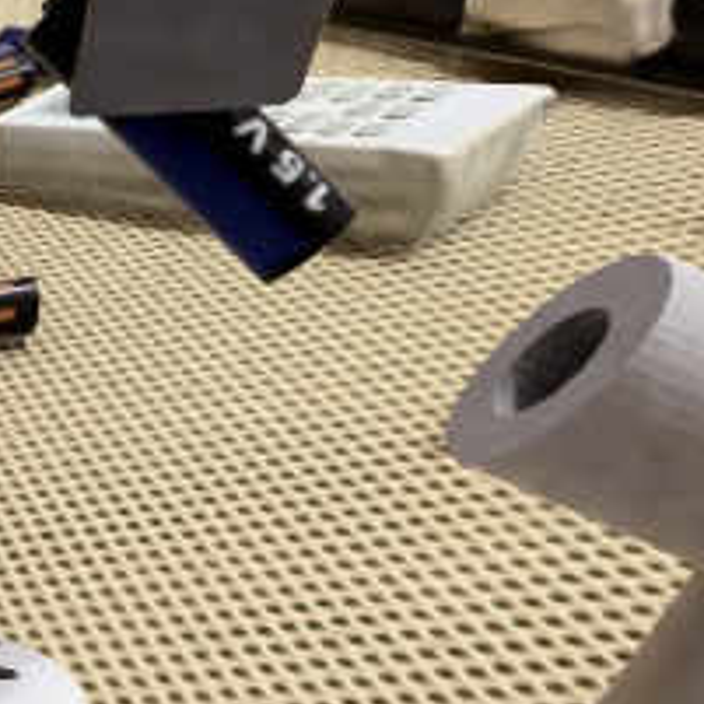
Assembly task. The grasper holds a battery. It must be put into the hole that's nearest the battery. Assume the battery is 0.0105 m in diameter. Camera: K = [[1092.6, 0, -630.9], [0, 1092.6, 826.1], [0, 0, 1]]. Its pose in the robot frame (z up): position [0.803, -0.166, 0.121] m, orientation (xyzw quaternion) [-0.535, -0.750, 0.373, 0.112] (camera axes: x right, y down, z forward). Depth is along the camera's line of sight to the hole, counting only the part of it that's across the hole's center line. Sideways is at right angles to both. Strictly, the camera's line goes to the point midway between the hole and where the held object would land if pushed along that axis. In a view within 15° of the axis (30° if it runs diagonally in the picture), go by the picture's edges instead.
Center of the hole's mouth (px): (549, 362)
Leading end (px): (312, 249)
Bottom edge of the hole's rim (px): (497, 413)
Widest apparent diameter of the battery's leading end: 123 px
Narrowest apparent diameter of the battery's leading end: 19 px
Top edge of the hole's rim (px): (603, 307)
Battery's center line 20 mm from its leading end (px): (196, 133)
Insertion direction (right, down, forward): [0.89, 0.44, -0.07]
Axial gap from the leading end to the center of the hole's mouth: 29.5 mm
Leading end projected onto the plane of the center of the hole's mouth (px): (548, 349)
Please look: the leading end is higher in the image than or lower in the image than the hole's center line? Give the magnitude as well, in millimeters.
1.0 mm higher
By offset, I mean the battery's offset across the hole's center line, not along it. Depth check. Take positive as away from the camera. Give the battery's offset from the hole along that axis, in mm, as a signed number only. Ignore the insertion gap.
+2.1
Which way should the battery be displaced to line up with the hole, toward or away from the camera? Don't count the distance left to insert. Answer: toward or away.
toward
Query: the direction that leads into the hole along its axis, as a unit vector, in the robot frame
[0.00, 0.89, -0.46]
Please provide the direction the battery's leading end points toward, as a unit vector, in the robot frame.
[0.17, 0.73, -0.66]
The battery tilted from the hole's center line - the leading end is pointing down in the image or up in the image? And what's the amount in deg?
17° down
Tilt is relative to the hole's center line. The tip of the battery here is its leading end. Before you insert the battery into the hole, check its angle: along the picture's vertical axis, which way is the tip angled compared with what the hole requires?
Down
